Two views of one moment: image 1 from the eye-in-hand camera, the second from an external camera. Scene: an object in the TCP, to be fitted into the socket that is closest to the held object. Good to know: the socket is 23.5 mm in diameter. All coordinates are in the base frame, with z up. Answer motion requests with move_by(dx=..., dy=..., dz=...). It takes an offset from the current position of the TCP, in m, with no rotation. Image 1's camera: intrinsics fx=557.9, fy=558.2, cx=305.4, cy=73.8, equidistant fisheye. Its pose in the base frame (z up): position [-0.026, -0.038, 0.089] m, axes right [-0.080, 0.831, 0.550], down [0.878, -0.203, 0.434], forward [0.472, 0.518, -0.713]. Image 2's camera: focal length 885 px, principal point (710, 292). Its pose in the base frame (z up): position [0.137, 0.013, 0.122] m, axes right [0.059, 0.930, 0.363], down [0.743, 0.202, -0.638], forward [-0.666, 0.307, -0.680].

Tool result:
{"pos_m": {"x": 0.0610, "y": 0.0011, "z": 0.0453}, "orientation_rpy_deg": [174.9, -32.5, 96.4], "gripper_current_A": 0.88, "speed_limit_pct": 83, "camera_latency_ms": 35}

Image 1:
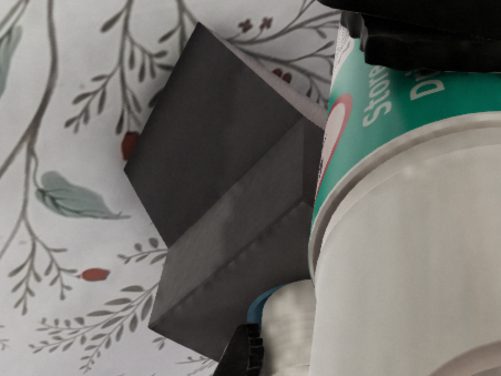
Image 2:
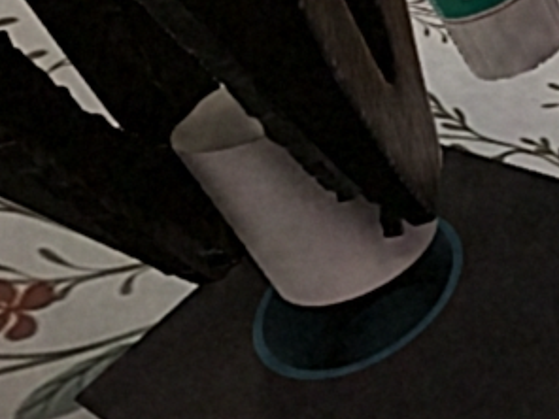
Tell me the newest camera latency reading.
35 ms
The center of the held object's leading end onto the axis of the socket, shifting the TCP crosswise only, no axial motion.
move_by(dx=0.0045, dy=-0.0001, dz=0.0000)
